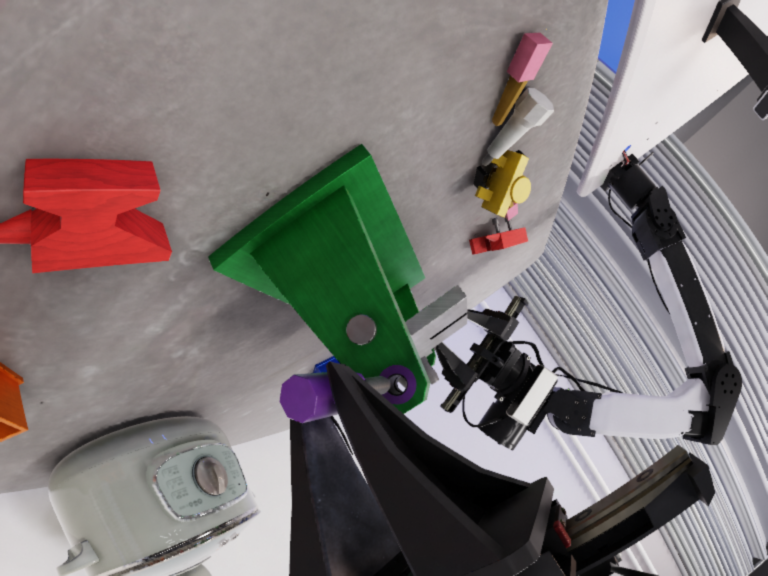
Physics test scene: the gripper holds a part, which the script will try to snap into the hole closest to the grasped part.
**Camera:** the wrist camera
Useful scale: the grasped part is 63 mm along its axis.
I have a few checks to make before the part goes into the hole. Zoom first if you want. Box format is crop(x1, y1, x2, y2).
crop(340, 330, 440, 430)
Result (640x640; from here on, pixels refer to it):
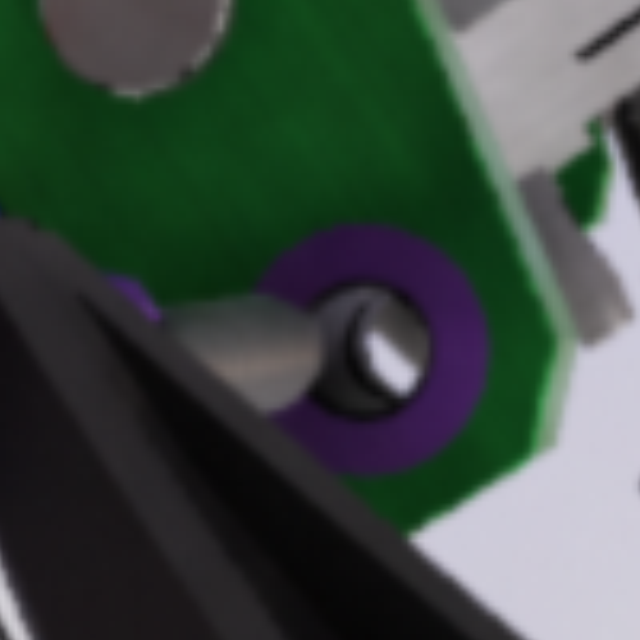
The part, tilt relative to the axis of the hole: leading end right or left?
right
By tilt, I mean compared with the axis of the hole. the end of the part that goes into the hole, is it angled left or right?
right
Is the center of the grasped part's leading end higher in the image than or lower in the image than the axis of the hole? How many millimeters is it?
higher, 0.2 mm
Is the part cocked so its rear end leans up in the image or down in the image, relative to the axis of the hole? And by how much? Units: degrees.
down, 3.8°
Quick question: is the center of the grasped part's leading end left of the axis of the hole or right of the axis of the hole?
left
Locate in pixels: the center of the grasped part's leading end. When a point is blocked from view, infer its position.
x=287, y=348
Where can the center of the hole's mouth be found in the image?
x=363, y=350
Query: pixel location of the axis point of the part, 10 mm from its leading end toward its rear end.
x=222, y=360
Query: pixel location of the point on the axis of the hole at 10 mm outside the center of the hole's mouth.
x=333, y=352
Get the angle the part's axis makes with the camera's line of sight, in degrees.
25.2°
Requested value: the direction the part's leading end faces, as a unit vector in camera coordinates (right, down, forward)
[0.42, 0.15, 0.90]
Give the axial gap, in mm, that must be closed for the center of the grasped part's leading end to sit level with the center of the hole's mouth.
Can't tell exactly from nearly end-on: roughly 0 to 10 mm. A side view would help.
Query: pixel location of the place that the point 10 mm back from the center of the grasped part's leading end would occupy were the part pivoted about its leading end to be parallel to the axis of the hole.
x=252, y=350
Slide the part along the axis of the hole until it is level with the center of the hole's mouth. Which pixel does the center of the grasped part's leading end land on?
x=300, y=347
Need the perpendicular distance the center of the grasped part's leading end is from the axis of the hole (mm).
4.5 mm
